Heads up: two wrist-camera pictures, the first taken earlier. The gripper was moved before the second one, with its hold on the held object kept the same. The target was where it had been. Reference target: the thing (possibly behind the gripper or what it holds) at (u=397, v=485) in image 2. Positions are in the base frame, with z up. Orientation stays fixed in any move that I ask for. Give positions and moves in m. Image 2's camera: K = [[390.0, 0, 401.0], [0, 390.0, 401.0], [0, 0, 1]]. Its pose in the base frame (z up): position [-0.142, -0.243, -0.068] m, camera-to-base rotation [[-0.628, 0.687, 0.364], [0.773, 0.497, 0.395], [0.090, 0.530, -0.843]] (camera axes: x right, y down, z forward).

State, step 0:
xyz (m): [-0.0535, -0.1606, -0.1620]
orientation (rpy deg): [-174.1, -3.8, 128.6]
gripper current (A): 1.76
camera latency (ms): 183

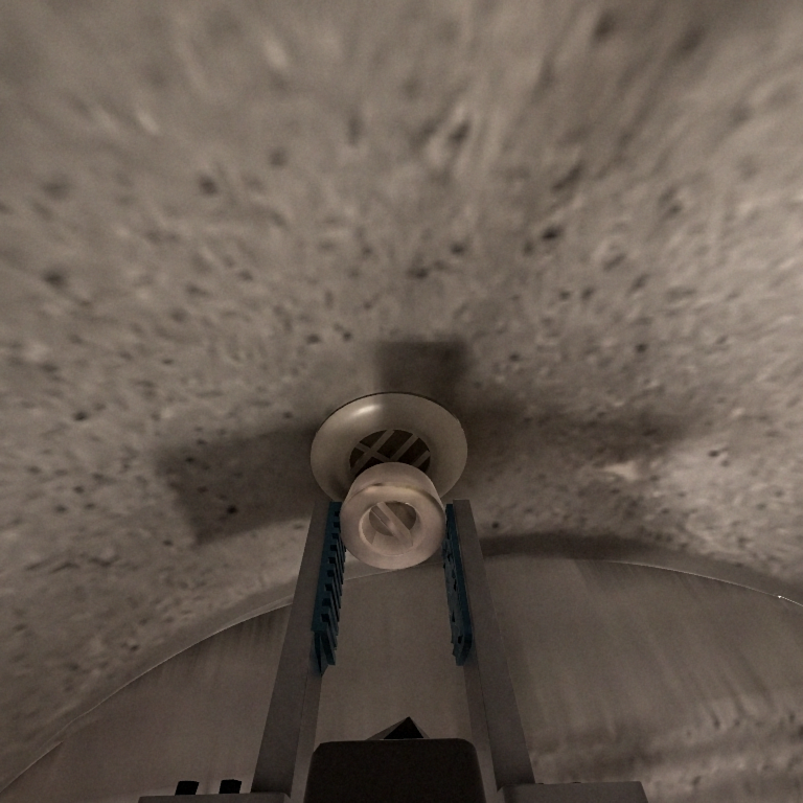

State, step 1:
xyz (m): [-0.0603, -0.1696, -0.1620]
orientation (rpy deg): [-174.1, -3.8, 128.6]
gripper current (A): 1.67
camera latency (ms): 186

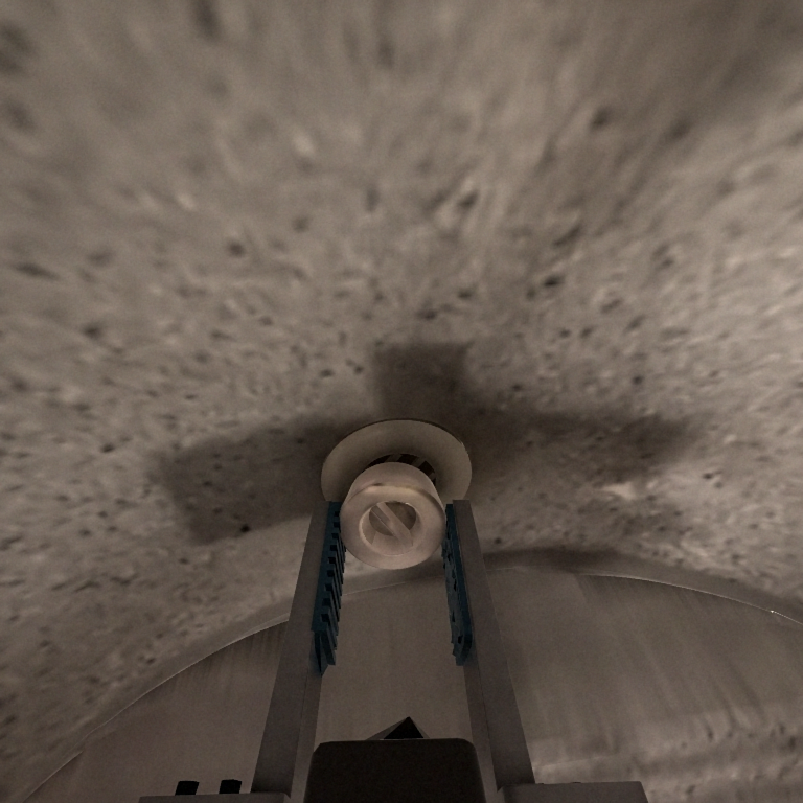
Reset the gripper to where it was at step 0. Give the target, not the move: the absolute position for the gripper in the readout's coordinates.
[-0.0535, -0.1606, -0.1620]
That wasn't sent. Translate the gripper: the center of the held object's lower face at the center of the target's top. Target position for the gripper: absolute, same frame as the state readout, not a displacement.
[-0.0615, -0.1674, -0.1691]
